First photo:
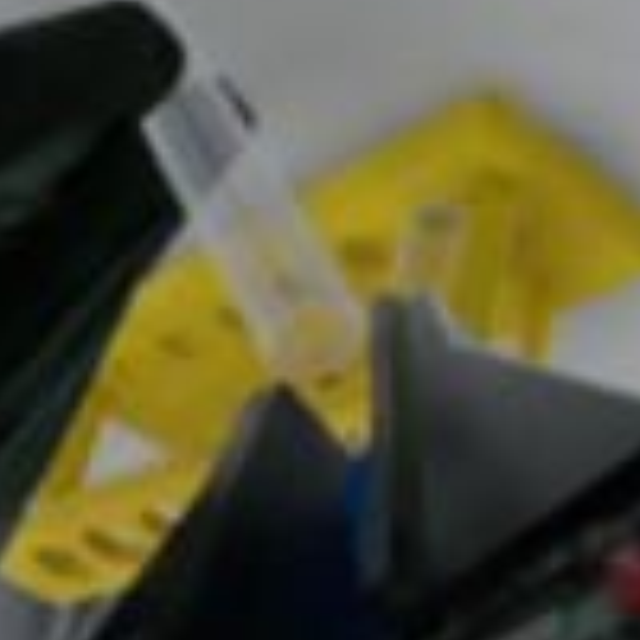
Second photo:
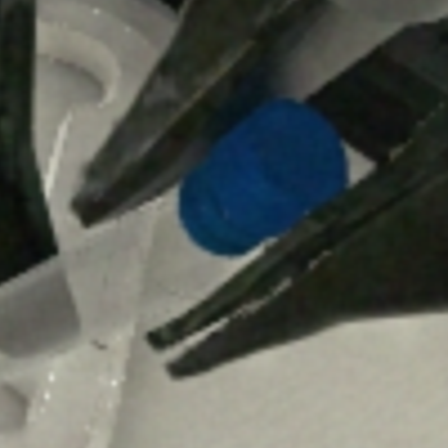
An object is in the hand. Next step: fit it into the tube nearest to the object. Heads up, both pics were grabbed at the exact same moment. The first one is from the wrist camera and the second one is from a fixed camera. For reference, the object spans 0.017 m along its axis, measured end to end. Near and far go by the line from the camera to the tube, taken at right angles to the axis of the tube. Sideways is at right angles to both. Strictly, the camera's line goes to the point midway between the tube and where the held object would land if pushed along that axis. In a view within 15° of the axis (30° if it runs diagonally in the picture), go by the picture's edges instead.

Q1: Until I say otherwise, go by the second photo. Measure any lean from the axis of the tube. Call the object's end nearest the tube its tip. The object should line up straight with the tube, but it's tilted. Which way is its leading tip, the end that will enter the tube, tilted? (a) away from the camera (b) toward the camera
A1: b
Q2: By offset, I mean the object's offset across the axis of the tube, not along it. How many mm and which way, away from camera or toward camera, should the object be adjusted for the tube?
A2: 6 mm away from the camera.
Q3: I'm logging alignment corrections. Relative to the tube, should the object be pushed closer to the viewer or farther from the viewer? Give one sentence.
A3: It should be pushed farther from the viewer.
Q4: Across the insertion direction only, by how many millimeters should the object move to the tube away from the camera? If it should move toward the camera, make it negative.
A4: +6 mm
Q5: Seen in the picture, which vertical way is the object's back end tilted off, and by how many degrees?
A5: Up, 7°
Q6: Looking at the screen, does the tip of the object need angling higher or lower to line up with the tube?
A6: Higher
